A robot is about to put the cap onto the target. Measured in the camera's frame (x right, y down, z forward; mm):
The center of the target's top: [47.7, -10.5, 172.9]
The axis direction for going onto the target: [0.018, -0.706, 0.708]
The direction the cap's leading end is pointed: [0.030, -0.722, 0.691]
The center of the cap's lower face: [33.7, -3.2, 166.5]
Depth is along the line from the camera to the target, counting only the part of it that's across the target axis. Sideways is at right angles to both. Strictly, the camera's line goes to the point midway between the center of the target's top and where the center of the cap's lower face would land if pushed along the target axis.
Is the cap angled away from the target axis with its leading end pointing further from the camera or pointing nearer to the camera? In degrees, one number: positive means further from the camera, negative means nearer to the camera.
-1.0

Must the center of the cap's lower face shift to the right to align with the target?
Yes

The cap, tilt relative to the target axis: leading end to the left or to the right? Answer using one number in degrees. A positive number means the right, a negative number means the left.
1.1
